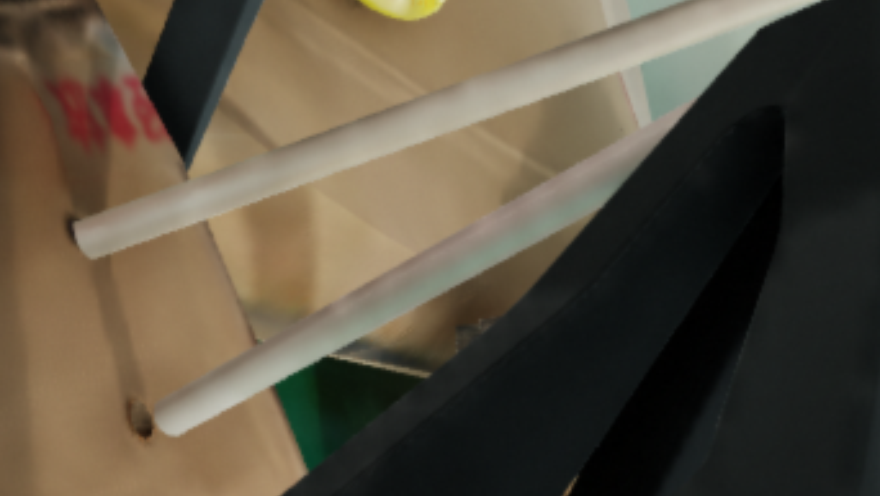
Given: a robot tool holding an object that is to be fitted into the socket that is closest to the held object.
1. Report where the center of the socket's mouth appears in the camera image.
(141, 420)

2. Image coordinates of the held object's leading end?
(167, 418)

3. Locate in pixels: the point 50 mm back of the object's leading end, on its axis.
(463, 254)

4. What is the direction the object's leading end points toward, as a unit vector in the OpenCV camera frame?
[-0.72, 0.40, 0.56]

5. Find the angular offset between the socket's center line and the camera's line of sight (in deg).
59 degrees

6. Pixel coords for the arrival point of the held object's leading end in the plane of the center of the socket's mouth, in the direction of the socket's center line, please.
(135, 429)

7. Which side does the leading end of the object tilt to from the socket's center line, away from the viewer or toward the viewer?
Away

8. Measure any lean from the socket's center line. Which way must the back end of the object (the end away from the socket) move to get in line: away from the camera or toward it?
Away from the camera

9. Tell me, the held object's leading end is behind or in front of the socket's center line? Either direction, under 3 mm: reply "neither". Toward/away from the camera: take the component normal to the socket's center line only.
neither

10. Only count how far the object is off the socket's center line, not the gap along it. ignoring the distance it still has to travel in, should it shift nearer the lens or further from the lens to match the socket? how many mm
further from the lens, 1.9 mm

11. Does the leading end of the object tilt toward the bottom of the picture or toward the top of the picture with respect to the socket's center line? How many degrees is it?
Down, 7 degrees

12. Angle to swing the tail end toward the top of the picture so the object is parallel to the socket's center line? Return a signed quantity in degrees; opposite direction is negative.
-7

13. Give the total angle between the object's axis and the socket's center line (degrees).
22 degrees
